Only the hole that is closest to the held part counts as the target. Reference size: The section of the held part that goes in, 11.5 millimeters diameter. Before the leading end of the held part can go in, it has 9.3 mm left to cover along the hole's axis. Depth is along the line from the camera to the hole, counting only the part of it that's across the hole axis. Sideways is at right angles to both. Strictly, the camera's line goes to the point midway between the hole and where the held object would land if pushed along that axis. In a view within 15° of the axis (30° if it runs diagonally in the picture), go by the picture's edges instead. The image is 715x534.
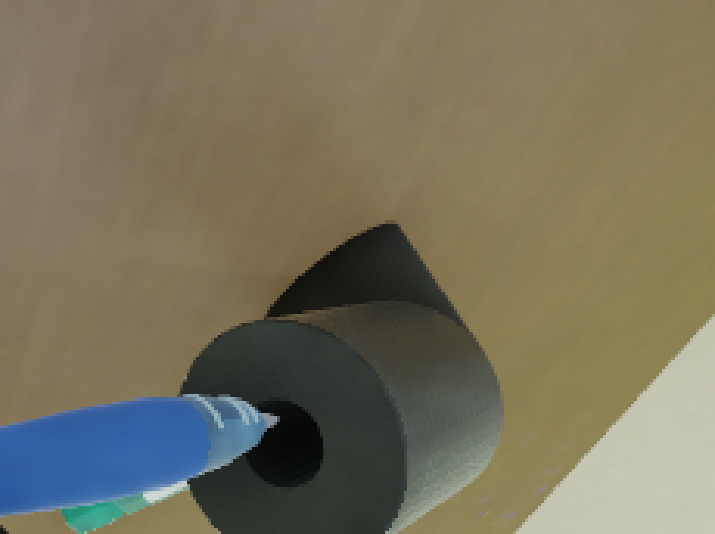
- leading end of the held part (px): (276, 419)
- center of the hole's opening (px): (281, 443)
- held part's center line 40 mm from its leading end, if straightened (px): (126, 468)
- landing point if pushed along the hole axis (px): (302, 410)
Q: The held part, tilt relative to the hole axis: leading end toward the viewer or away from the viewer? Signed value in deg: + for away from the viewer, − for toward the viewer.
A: -15
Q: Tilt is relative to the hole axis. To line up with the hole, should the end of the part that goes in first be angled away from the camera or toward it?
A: away
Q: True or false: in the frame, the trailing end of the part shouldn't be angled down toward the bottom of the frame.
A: False
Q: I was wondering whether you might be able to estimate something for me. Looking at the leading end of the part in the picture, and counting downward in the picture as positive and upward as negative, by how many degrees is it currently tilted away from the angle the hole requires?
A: +5°
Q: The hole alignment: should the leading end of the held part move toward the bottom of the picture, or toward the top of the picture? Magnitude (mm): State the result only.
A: down, 3.4 mm
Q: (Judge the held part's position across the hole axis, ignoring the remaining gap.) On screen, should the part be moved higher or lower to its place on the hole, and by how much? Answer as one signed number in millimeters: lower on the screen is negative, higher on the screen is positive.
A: -3.4 mm
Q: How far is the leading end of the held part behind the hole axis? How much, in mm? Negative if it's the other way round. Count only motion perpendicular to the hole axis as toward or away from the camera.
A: -5.3
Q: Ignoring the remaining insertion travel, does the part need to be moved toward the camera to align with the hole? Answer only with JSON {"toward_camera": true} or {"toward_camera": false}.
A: {"toward_camera": false}
